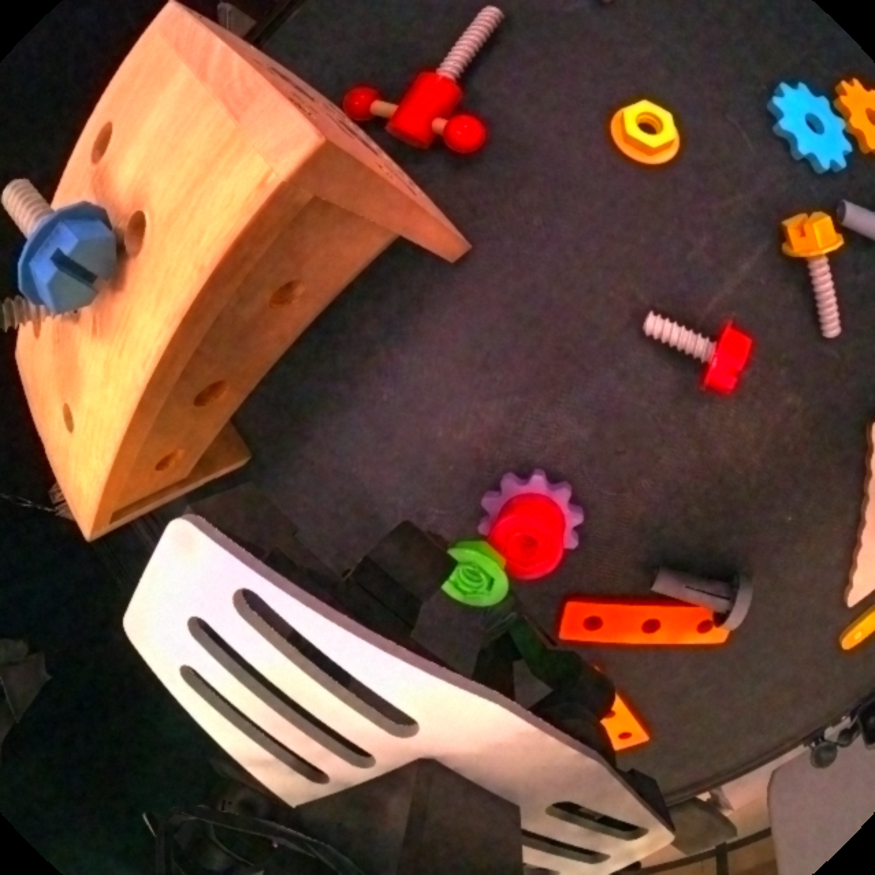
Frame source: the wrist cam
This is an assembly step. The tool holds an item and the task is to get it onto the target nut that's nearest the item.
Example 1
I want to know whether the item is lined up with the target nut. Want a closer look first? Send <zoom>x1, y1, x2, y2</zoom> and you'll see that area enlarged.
<zoom>360, 400, 610, 650</zoom>
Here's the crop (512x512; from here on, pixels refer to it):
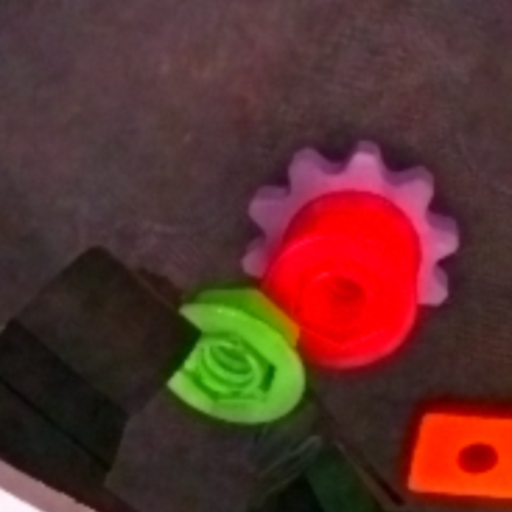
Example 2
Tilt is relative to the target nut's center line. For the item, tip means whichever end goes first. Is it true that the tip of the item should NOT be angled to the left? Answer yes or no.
no
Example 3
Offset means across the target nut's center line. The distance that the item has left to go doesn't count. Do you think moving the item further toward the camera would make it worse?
No
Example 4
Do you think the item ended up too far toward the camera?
No
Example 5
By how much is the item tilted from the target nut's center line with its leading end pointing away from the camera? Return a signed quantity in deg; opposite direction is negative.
-11
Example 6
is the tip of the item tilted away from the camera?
no
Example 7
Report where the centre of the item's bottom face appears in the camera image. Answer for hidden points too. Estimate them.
[243, 331]
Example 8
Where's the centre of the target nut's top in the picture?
[337, 303]
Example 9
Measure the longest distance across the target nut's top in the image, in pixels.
159
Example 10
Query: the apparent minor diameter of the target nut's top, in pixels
136
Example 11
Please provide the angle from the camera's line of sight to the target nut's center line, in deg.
32
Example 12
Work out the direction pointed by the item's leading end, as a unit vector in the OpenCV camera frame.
[0.40, -0.41, 0.82]
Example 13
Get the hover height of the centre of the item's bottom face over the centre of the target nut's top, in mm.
2.5
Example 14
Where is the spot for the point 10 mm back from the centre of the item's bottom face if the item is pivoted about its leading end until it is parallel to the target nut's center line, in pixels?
[233, 356]
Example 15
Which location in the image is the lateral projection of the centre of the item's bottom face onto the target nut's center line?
[336, 309]
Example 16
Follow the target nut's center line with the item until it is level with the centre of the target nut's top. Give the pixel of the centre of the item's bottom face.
[246, 325]
